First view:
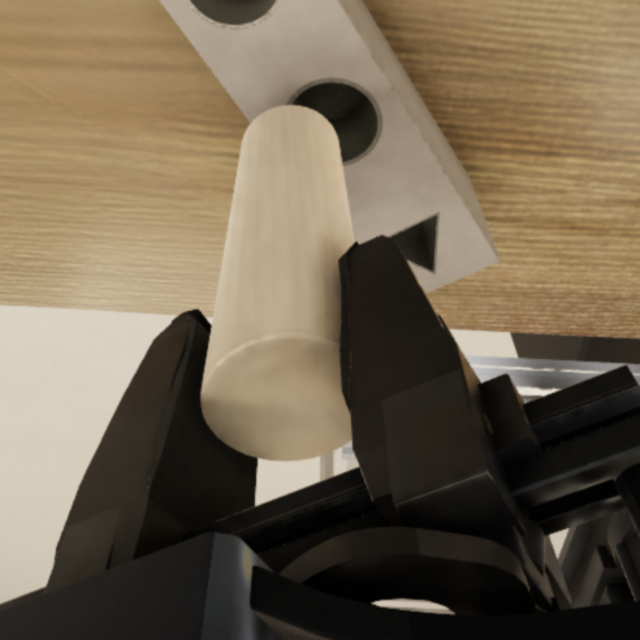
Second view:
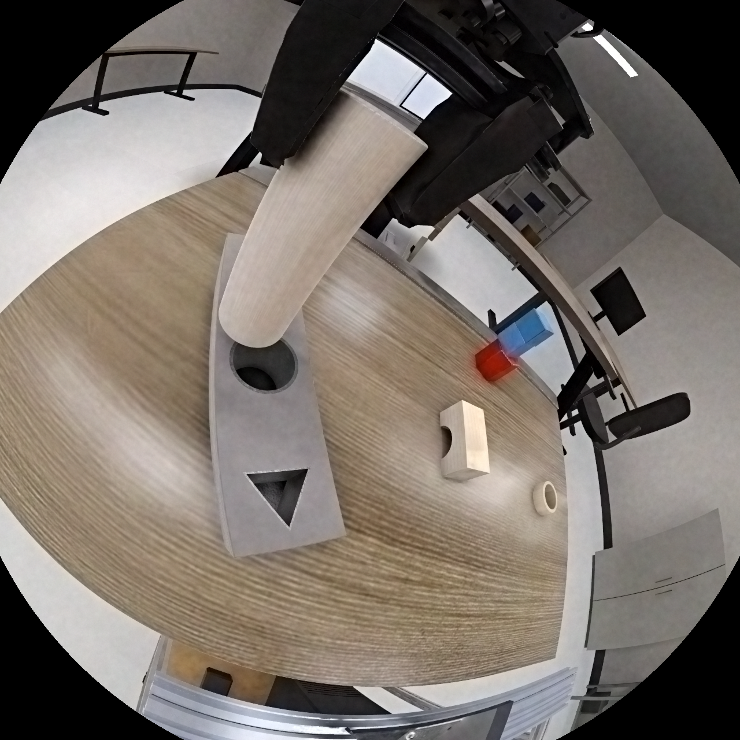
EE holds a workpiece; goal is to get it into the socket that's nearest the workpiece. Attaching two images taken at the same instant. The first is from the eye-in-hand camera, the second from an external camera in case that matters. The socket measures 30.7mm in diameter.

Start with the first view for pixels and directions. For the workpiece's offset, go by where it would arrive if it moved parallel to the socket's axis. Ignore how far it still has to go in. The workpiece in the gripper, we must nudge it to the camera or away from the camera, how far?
Away from the camera, 1 mm.

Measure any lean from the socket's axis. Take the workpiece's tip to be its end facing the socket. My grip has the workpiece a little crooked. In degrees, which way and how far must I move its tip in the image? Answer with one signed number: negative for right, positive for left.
-4.1°

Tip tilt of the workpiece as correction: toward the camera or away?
As correction, the tip should be tilted 1.9° toward the camera.

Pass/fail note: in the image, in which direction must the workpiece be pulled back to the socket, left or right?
Right

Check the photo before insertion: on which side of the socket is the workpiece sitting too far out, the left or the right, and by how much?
The left, 13 mm

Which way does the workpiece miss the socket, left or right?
left
